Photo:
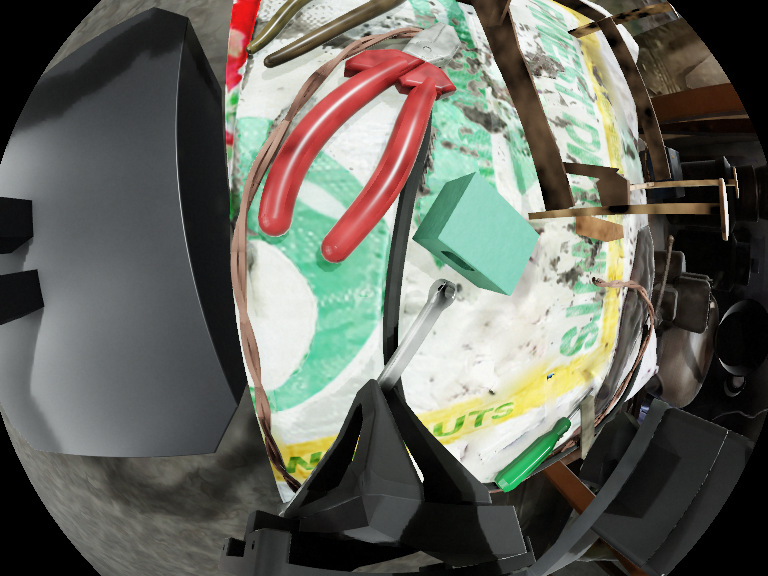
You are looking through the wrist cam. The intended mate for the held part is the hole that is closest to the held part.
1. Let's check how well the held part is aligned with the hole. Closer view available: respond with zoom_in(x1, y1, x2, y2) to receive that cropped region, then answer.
zoom_in(360, 210, 510, 360)
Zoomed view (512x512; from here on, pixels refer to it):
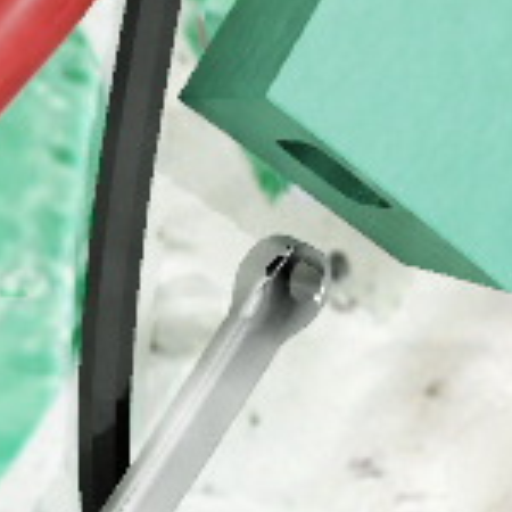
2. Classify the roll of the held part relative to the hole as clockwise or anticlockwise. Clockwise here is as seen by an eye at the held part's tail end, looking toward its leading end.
Clockwise
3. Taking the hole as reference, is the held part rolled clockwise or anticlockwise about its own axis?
Clockwise
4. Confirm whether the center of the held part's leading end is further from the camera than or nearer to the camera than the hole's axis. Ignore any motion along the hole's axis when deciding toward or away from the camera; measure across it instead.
Nearer
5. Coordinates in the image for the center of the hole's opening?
(333, 174)
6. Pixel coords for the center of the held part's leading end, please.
(307, 243)
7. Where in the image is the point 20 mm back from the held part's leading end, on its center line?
(237, 358)
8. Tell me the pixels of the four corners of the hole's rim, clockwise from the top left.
(268, 139), (311, 142), (399, 210), (352, 202)
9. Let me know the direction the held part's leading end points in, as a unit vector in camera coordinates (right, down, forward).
[0.53, -0.85, -0.02]
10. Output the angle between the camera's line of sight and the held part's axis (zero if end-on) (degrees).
83
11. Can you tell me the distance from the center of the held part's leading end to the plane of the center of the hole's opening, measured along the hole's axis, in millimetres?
12.9
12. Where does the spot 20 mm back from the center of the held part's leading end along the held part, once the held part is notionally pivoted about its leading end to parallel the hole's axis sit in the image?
(239, 359)
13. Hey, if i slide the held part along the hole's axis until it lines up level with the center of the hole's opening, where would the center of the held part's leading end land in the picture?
(349, 170)
